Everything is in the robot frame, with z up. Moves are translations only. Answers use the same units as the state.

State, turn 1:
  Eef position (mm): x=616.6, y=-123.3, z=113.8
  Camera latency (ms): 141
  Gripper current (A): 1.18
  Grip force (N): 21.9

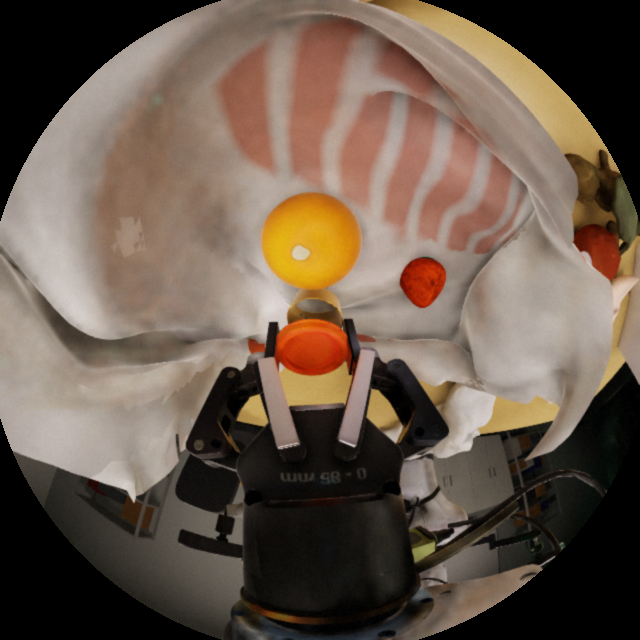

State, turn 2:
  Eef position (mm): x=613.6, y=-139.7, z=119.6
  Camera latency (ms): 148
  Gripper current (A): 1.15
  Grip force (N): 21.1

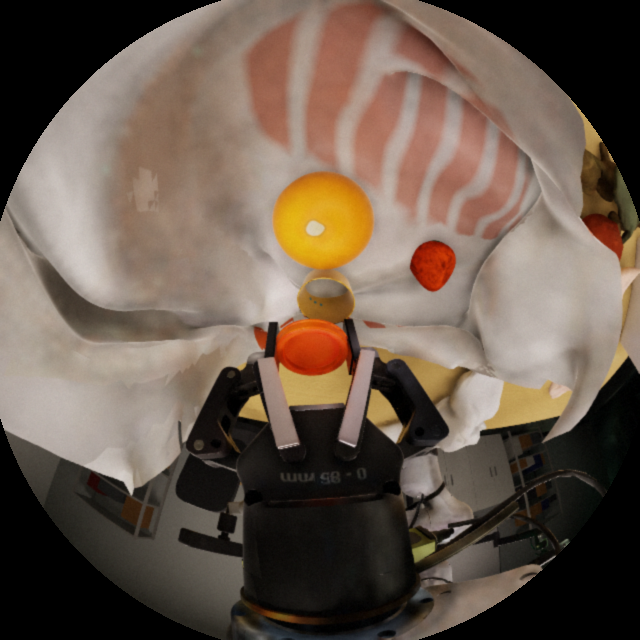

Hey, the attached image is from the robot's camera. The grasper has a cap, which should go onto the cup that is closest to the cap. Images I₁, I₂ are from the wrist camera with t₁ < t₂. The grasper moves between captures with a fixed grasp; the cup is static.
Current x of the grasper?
613.6 mm
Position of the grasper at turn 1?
x=616.6, y=-123.3, z=113.8
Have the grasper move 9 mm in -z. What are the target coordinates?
x=613.6, y=-139.7, z=110.6
